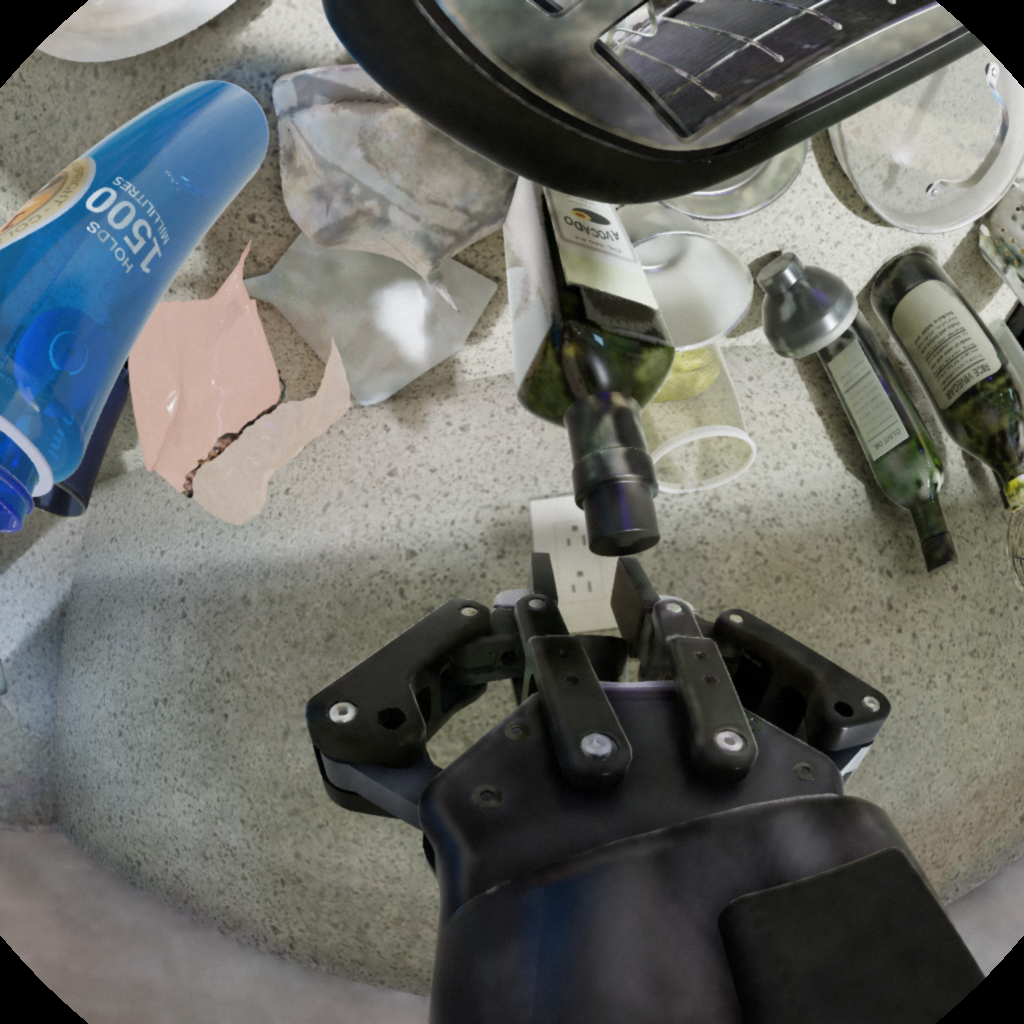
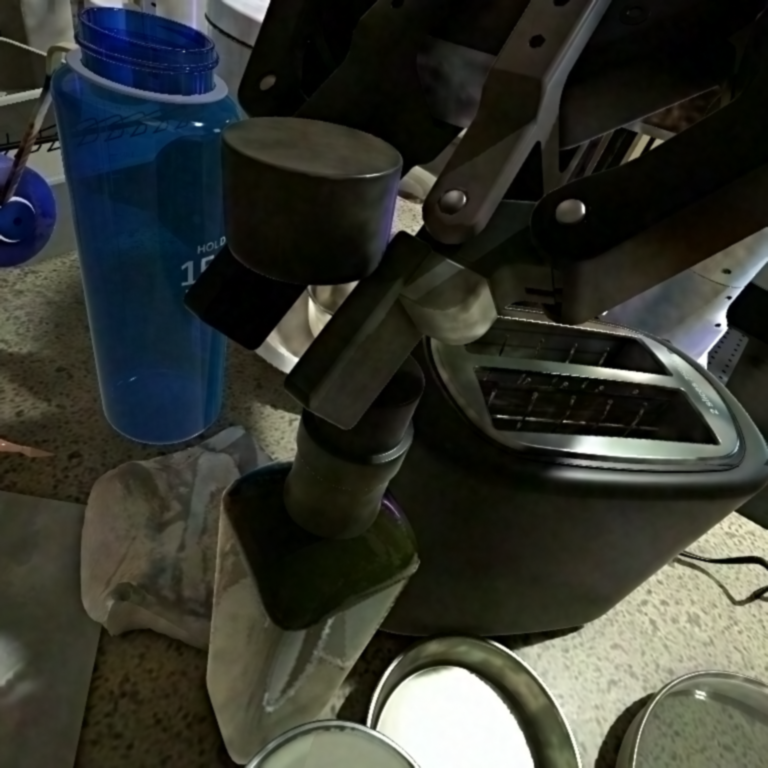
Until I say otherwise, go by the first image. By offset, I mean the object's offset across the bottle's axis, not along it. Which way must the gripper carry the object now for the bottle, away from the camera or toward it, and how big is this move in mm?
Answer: Toward the camera, 12 mm.
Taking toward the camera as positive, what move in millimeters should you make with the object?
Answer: 12 mm
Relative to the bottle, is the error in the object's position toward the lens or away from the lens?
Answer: Away from the lens
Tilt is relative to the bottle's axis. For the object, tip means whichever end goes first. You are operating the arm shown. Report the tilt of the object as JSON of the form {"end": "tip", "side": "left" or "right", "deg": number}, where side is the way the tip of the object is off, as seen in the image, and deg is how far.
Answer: {"end": "tip", "side": "right", "deg": 7}
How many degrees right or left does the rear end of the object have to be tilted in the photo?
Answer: 7° right.
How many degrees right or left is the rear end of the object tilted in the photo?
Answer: 7° left.
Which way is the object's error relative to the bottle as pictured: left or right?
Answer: Left
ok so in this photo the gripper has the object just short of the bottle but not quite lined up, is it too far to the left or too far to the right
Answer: too far to the left
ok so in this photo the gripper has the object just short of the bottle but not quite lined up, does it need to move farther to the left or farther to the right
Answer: farther to the right
